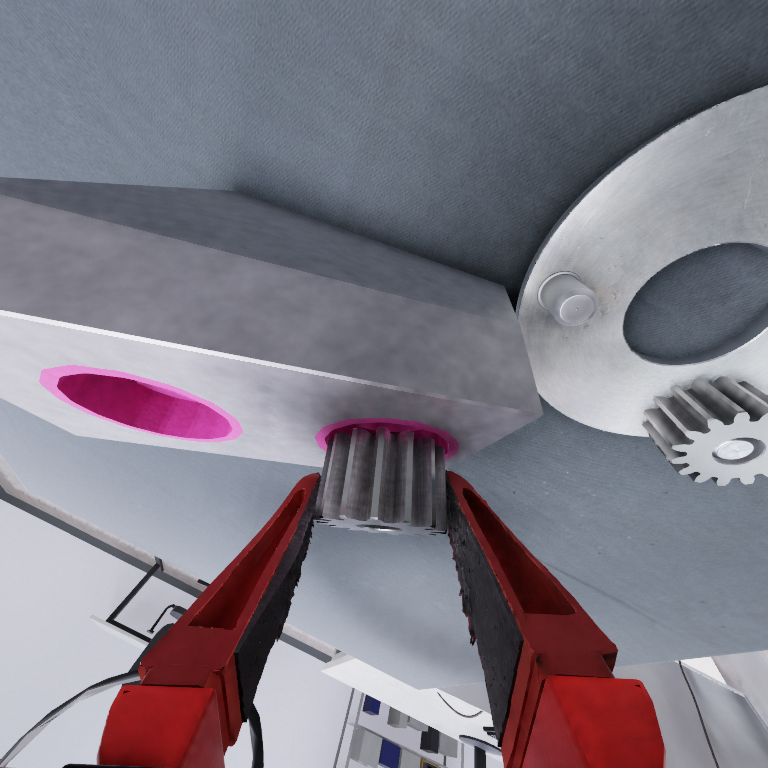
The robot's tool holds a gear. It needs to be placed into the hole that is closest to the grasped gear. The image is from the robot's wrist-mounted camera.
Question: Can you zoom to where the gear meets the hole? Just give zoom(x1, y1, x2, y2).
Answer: zoom(240, 310, 500, 570)
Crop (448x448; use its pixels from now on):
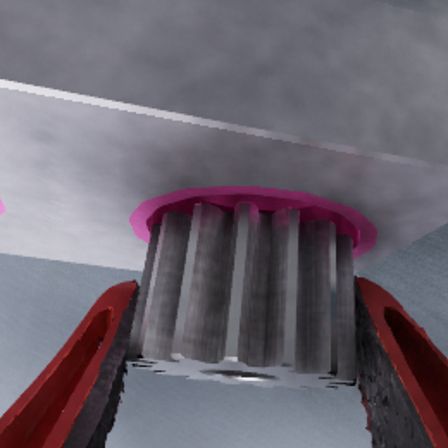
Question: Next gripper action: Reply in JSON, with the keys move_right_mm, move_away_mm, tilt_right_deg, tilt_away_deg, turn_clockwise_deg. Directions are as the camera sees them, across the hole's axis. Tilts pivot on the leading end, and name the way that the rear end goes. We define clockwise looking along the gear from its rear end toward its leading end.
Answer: {"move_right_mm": 0.1, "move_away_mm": 0.2, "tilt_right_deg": 1, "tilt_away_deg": 1, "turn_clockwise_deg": 0}
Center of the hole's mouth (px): (252, 237)
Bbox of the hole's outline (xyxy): [147, 194, 359, 267]
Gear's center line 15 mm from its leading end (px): (245, 315)
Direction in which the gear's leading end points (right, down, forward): [0.08, -0.84, 0.54]
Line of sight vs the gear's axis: 71°
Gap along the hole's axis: 1.0 mm
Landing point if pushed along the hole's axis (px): (252, 237)
